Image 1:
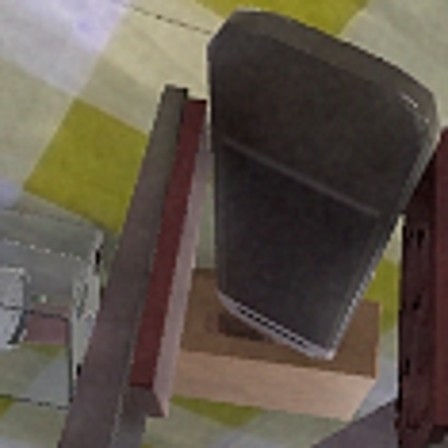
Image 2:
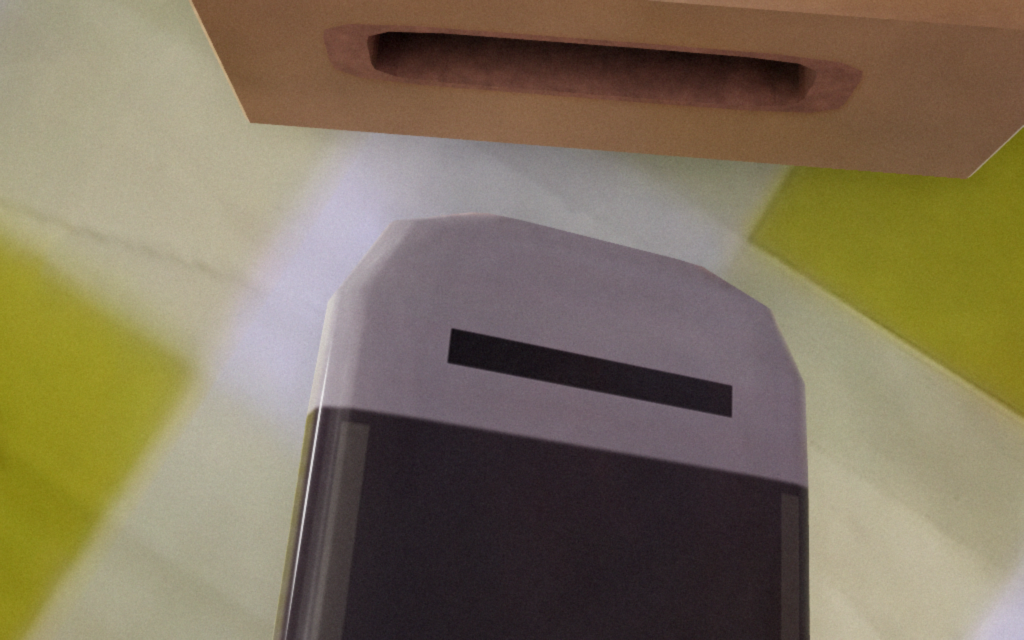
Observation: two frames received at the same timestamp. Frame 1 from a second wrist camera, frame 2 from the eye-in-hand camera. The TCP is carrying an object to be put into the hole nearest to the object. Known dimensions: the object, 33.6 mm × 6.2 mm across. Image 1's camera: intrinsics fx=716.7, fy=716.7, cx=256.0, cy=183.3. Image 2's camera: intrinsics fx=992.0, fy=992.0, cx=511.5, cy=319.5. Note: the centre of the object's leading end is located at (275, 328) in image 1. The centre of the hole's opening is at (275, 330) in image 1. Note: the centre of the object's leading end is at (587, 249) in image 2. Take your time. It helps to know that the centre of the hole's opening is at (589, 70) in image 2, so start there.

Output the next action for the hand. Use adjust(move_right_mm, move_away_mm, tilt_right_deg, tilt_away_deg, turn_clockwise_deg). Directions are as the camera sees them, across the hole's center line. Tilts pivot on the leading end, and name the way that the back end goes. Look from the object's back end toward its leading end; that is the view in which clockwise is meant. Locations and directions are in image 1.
adjust(0.1, 5.0, -1, 1, -21)
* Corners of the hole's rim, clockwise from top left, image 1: (218, 310), (335, 327), (333, 351), (214, 334)
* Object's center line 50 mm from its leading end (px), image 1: (289, 255)
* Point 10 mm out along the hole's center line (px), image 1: (277, 319)
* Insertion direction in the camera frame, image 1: [-0.03, 0.50, 0.87]
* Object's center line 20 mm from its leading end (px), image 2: (566, 548)
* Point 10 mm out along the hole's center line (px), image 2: (582, 187)
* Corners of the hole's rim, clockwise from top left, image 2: (363, 26), (825, 62), (797, 110), (374, 77)
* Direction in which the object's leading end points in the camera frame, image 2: [0.09, -0.94, 0.32]
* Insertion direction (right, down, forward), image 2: [0.08, -0.95, 0.30]
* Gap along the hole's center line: 16.9 mm
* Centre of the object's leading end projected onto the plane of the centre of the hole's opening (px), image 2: (599, 33)
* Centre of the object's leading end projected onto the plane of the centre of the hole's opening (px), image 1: (272, 347)
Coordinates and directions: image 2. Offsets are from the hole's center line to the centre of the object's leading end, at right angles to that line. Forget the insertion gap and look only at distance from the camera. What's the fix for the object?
Move it away from the camera.
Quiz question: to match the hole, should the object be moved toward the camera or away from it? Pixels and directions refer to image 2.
Away from it
